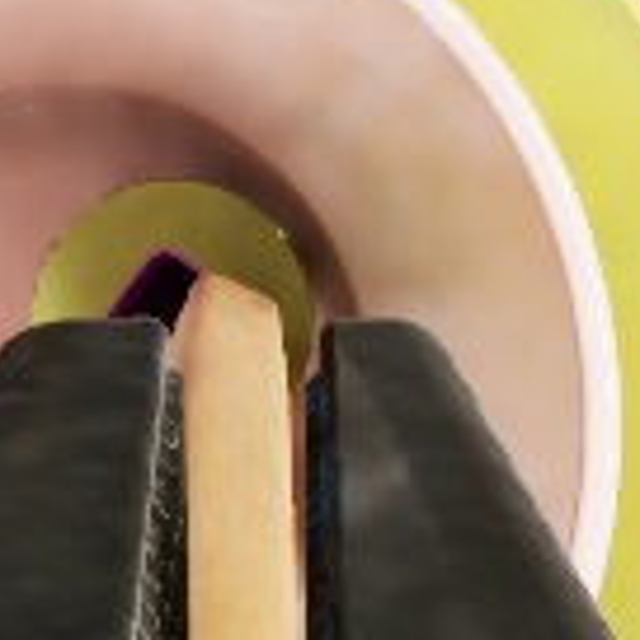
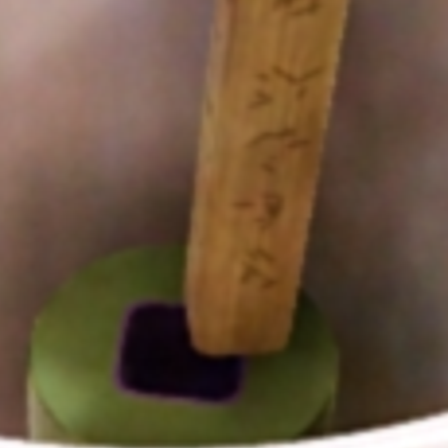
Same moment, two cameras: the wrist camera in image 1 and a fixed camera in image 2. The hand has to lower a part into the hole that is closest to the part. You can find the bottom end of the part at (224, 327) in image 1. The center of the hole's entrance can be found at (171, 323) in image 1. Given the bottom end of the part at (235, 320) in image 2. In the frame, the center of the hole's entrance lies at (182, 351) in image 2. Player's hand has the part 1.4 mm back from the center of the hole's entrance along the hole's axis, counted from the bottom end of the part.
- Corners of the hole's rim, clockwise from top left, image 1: (161, 243), (248, 312), (181, 403), (93, 334)
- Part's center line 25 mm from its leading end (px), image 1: (222, 349)
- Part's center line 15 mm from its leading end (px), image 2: (255, 177)
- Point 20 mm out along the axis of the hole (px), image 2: (193, 146)
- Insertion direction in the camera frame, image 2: [0.03, 0.68, 0.73]
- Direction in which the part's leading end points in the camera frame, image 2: [0.01, 0.63, 0.77]
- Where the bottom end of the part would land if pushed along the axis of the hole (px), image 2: (234, 333)
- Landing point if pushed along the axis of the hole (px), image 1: (224, 327)
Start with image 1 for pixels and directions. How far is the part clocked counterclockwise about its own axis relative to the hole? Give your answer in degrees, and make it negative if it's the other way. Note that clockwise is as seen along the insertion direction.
13.8
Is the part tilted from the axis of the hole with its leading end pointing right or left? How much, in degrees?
0.3° right
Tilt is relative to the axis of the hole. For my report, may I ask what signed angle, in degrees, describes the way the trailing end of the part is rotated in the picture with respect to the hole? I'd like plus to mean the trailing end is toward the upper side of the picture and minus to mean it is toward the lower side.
-3.9°
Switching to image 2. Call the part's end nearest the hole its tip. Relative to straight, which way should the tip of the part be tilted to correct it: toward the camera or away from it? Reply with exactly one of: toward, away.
toward
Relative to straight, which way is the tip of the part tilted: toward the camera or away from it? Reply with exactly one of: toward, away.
away
